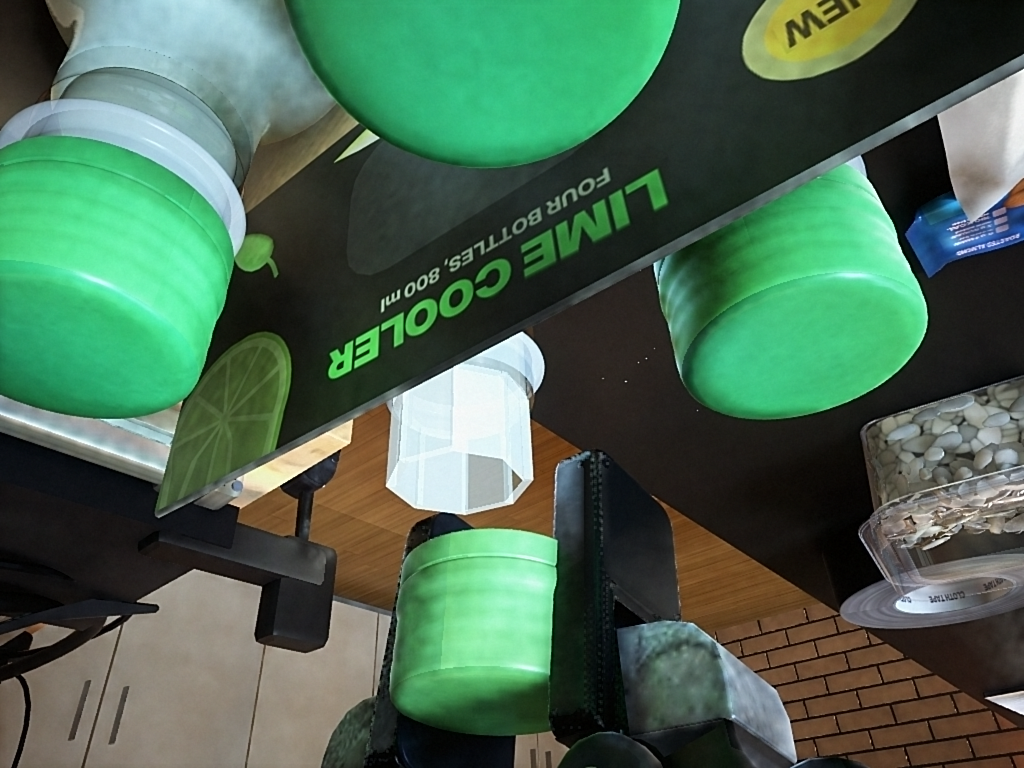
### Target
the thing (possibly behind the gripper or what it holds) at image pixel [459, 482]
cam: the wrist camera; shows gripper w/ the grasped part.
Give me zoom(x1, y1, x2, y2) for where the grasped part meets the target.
zoom(240, 298, 710, 768)
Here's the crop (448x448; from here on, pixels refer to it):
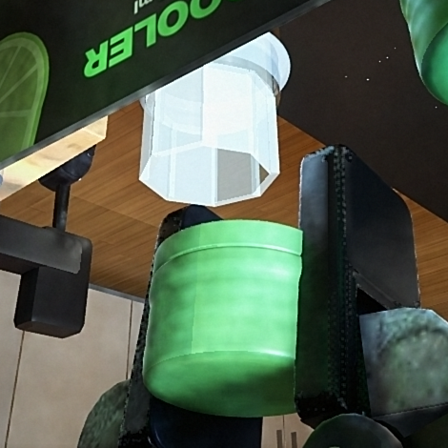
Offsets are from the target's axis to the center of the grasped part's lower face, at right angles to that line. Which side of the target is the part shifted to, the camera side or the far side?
The far side, 3.9 mm.
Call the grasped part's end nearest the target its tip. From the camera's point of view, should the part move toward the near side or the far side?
Toward the near side.
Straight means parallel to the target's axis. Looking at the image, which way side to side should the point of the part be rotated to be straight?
Left
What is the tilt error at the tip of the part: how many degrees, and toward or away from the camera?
5° away from the camera
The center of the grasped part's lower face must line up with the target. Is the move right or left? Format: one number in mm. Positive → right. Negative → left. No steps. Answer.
-5.2
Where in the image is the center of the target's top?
(209, 176)
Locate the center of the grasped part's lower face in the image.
(245, 264)
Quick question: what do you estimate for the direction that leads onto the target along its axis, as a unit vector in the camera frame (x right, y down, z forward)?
[-0.04, -0.81, 0.58]
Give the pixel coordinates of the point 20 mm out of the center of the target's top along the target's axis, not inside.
(207, 311)
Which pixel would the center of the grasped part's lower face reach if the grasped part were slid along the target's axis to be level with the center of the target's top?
(243, 187)
